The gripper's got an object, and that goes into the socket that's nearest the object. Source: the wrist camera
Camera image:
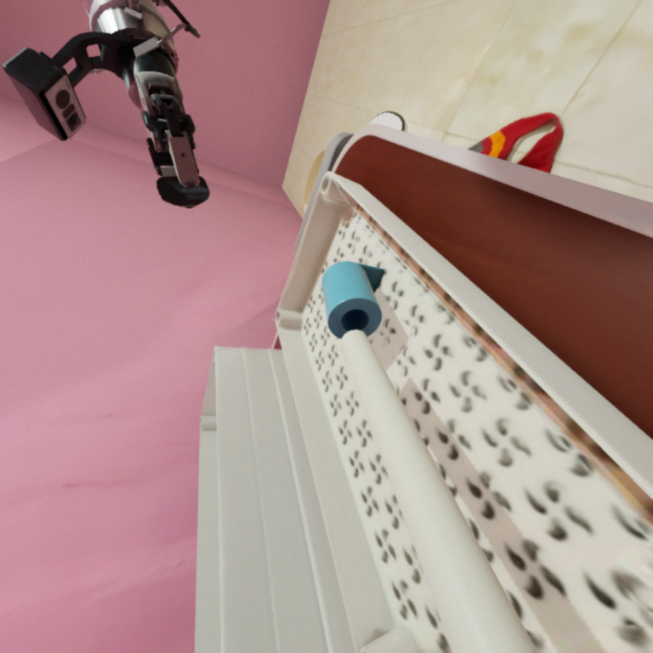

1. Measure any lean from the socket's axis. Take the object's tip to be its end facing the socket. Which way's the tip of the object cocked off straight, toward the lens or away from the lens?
Away

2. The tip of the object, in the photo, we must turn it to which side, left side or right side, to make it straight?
right

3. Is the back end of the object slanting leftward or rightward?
It slants rightward.

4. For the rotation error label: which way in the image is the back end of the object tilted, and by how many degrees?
Right, 6°

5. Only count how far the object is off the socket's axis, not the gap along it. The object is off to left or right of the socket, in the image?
Left
